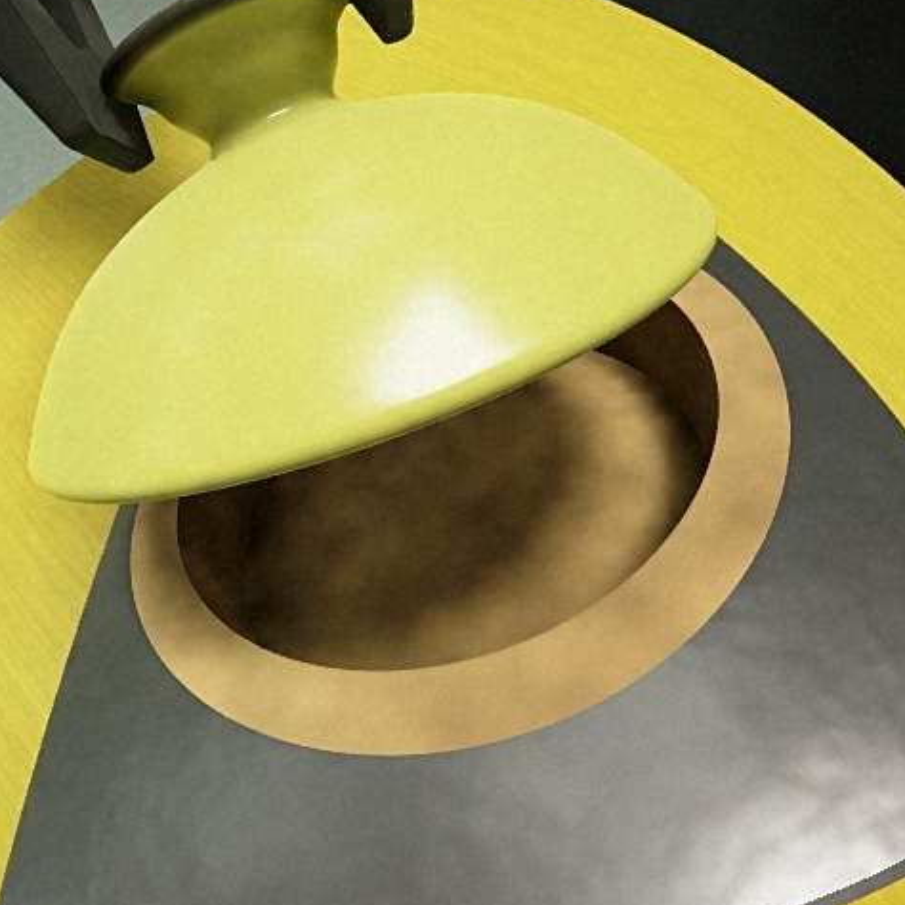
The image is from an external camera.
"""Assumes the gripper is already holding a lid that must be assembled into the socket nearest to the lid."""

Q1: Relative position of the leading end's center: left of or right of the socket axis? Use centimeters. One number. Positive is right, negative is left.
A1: -0.2
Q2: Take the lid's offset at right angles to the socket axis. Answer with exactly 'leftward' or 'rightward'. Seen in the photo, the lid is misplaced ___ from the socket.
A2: leftward
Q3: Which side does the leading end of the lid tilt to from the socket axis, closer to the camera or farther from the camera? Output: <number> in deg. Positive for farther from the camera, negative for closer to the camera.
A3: -14
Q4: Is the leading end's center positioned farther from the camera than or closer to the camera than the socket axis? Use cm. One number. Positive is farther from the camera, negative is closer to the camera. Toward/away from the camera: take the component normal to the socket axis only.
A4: -0.6
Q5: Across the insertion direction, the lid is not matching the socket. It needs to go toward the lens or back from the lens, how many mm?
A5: Back from the lens, 6 mm.
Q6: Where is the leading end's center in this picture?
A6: (354, 298)
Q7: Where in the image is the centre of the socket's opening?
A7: (421, 400)
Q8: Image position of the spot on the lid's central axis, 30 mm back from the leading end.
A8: (234, 48)
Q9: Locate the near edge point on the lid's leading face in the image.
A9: (422, 436)
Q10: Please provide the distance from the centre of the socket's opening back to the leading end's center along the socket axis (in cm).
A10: 2.0 cm
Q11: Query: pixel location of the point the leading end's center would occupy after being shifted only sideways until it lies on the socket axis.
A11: (360, 272)
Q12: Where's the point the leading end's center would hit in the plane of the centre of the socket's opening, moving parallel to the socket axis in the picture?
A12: (418, 430)
